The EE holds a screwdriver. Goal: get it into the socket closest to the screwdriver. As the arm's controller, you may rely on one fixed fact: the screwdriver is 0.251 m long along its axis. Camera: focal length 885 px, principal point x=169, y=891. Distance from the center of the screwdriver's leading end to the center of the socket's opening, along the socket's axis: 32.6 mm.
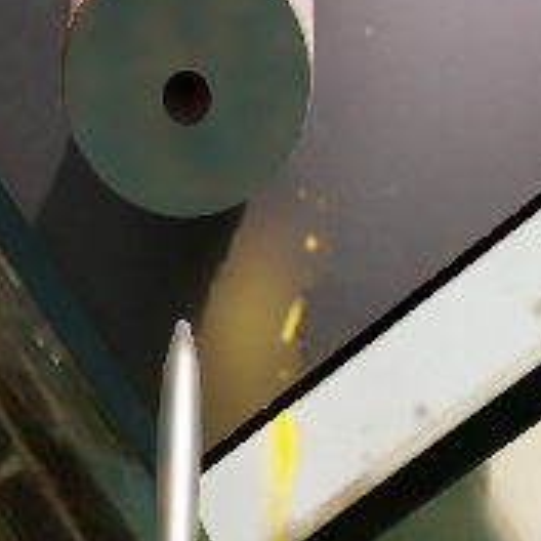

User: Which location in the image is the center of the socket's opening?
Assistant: x=186, y=98

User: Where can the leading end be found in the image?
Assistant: x=182, y=325

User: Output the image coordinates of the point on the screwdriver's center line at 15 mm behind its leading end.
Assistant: x=180, y=451

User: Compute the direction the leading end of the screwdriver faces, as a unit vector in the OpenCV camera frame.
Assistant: [0.01, -1.00, 0.10]

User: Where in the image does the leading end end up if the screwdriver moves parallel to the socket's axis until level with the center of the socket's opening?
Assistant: x=186, y=99

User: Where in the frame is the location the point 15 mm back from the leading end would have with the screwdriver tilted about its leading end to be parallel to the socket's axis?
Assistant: x=180, y=440

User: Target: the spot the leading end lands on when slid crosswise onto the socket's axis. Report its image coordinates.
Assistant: x=182, y=324

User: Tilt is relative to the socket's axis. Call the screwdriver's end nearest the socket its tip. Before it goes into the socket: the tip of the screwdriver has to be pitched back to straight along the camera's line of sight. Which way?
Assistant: Away from the lens

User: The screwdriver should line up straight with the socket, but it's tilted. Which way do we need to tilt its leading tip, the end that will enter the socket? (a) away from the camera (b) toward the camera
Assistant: a
